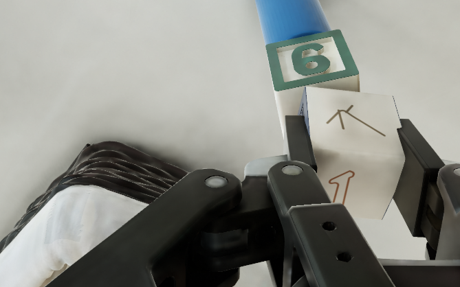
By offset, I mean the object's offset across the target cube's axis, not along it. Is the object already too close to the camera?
No
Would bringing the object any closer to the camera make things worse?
No
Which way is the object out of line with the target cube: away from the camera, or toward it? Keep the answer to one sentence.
It is out of line away from the camera.
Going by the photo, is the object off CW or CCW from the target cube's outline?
It's off 18° CW.
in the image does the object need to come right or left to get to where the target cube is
left
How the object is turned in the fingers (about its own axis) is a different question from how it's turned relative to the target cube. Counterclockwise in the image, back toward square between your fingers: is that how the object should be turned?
Yes
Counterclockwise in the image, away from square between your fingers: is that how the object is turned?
No
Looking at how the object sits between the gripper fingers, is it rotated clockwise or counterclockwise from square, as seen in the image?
Clockwise
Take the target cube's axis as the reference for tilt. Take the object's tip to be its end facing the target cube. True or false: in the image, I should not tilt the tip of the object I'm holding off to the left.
False
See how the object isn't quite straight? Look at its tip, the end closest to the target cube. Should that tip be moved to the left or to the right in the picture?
Left
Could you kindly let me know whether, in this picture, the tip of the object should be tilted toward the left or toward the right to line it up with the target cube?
The tip should be tilted toward the left.
